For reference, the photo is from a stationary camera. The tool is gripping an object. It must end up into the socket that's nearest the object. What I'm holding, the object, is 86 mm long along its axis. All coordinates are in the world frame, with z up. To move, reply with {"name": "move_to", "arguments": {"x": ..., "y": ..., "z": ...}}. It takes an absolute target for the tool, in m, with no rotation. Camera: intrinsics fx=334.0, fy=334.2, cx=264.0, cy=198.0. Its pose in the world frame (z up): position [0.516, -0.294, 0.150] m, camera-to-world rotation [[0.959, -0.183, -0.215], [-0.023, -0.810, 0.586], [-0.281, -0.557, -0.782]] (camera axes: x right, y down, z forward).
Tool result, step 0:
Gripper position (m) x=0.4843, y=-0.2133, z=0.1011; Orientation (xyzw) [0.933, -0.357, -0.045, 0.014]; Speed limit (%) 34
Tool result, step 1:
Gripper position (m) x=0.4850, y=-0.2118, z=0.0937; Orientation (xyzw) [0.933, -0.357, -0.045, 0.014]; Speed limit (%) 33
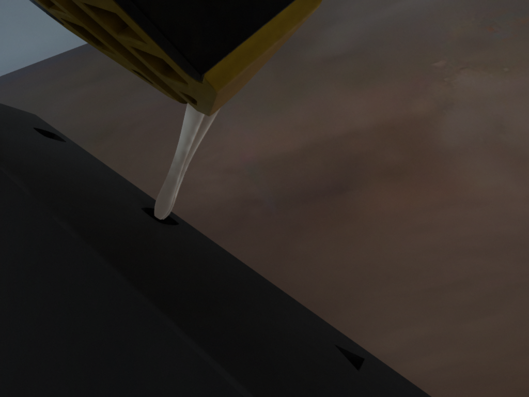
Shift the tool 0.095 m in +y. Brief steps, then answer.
Now at x=0.4850, y=-0.2118, z=0.0937
Move by x=0.0000, y=0.0950, z=0.0000
x: 0.4850 + 0.0000 = 0.4850
y: -0.2118 + 0.0950 = -0.1168
z: 0.0937 + 0.0000 = 0.0937
So: {"name": "move_to", "arguments": {"x": 0.4850, "y": -0.1168, "z": 0.0937}}
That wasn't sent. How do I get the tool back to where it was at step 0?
{"name": "move_to", "arguments": {"x": 0.4843, "y": -0.2133, "z": 0.1011}}
